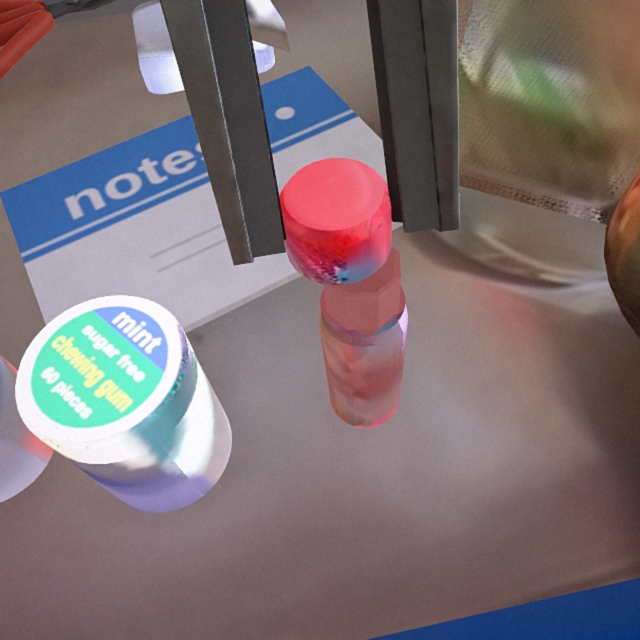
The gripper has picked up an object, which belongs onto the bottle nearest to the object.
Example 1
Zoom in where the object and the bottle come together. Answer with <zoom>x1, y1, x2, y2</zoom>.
<zoom>230, 120, 440, 330</zoom>
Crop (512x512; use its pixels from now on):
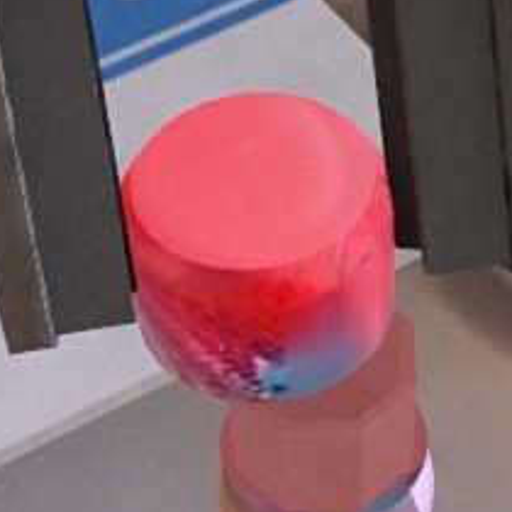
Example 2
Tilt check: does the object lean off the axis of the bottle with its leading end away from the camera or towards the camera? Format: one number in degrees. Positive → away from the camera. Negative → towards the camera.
0
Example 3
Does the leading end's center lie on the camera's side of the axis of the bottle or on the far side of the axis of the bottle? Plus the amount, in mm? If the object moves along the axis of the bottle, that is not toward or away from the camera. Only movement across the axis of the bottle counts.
far side, 1 mm
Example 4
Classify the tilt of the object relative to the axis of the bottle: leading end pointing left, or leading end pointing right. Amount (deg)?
right, 1°
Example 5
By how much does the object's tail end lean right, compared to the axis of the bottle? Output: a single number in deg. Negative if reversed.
-1
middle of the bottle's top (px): (320, 353)
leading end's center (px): (265, 301)
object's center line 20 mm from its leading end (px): (251, 172)
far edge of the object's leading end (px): (261, 207)
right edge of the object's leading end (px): (394, 292)
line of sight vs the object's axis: 41°
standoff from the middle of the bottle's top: 9 mm
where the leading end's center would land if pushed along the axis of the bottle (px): (269, 349)
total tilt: 1°
